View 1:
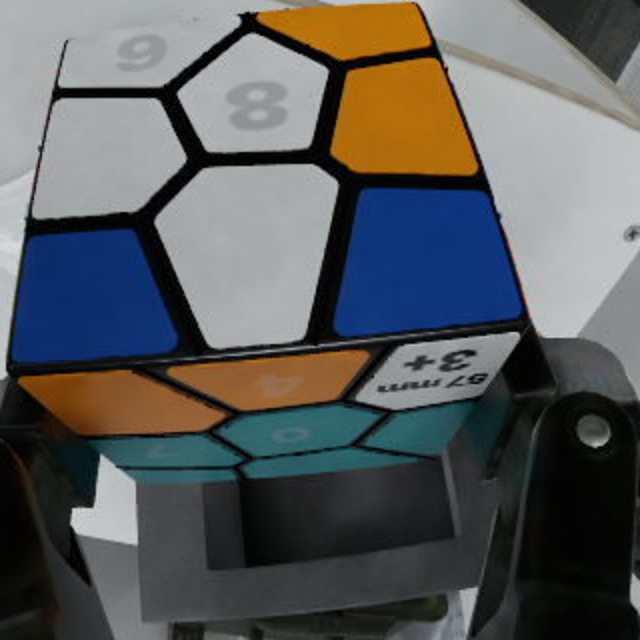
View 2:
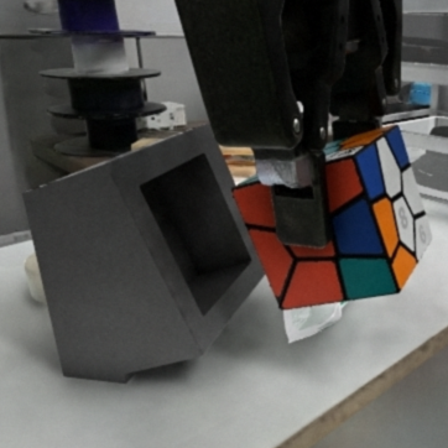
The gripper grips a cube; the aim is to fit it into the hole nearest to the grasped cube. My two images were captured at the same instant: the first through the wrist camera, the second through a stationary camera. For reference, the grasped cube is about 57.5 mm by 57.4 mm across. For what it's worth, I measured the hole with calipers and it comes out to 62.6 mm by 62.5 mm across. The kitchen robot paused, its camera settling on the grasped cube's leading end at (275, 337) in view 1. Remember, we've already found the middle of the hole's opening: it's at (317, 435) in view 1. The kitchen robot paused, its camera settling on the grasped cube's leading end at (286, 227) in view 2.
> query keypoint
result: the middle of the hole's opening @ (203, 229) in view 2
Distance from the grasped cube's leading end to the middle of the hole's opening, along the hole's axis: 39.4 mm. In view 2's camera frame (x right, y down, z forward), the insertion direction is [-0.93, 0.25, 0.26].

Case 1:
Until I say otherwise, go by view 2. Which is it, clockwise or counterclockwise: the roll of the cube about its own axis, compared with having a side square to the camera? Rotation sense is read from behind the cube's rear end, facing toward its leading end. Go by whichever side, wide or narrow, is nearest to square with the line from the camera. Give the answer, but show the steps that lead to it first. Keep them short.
Across its leading end, its midline runs from (263, 169) to (307, 282)
Square to the camera, that would run from (271, 166) to (300, 287)
So it's rolled about 15° counterclockwise
Answer: counterclockwise

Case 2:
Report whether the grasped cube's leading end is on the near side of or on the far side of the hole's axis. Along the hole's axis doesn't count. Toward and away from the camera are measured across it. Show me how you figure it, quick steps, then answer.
View 2: leading end at (286, 227), hole at (203, 229)
View 1: leading end at (275, 337), hole at (317, 435)
Let g be the gap along the axis, d the offset away from view 2's camera, and s the offset downward in view 2
s ≈ 10.3 mm
In view 2 it looks 35.1 mm out along the axis: 0.86 g + 0.51 d - 0.01 s = 35.1
In view 1 it looks 4.9 mm across the axis (right is positive): -0.76 d + 0.65 s = 4.9
Solving: g = 39.5 mm, d = 2.4 mm
Answer: far side

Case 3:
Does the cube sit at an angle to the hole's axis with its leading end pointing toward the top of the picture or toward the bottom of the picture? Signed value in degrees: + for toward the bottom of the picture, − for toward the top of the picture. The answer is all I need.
-3

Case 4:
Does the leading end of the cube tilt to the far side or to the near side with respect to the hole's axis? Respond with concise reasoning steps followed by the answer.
If it were straight, the cube would be seen about 67° from end-on
It's seen about 57° from end-on
Its rear end leans 67 - 57 = 10° to the near side, so its leading end points to the far side
Answer: far side

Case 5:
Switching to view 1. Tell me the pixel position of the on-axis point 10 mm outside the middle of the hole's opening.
(309, 425)

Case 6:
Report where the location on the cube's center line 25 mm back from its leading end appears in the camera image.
(267, 274)

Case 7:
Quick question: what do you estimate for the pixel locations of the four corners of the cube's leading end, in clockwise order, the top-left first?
(140, 234), (392, 210), (440, 460), (134, 486)

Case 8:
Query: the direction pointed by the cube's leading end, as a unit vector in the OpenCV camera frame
[0.08, 0.50, 0.86]

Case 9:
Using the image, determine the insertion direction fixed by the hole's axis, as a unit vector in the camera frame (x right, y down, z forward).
[0.26, 0.47, 0.85]

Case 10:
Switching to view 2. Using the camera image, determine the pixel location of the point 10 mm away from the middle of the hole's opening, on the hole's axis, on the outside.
(221, 223)

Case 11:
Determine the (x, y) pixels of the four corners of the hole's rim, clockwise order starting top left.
(138, 185), (204, 152), (252, 261), (203, 317)

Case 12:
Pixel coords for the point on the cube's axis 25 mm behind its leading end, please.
(332, 217)

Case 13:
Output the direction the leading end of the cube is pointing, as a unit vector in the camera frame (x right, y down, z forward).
[-0.89, 0.17, 0.42]

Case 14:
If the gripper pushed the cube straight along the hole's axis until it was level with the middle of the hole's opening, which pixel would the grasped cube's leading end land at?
(213, 248)

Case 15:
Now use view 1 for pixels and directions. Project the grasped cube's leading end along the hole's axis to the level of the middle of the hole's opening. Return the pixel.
(311, 396)
